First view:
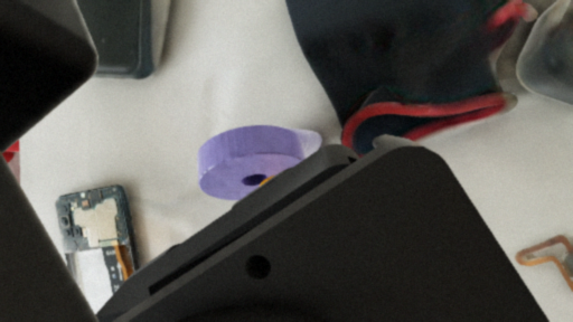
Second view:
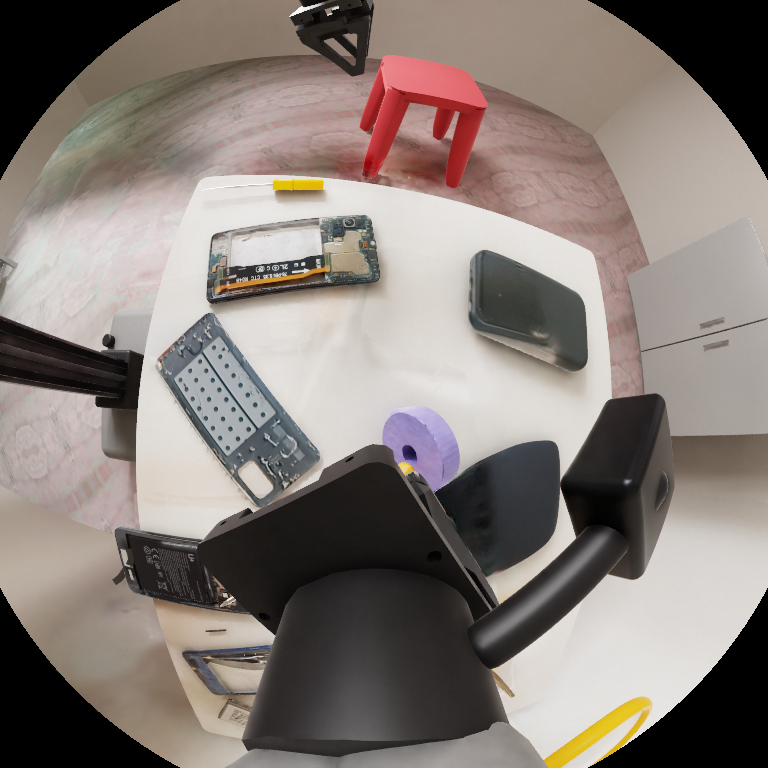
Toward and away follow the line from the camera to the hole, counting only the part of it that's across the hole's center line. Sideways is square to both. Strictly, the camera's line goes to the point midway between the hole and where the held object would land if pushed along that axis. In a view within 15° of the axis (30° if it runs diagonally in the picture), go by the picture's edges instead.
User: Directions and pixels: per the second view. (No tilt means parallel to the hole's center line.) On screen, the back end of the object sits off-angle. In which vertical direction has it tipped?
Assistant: Down

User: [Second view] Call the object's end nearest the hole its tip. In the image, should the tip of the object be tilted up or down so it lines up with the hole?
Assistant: down

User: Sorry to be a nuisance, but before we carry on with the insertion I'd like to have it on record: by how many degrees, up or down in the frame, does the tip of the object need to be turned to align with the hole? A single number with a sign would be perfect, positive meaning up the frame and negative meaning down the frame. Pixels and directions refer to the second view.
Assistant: -13°

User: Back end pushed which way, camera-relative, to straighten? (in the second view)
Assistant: Toward the camera.

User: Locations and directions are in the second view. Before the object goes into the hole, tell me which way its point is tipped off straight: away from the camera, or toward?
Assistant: Toward

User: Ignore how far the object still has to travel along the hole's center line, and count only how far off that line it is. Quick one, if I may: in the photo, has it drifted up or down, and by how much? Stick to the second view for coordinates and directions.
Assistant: Down, 7.5 mm
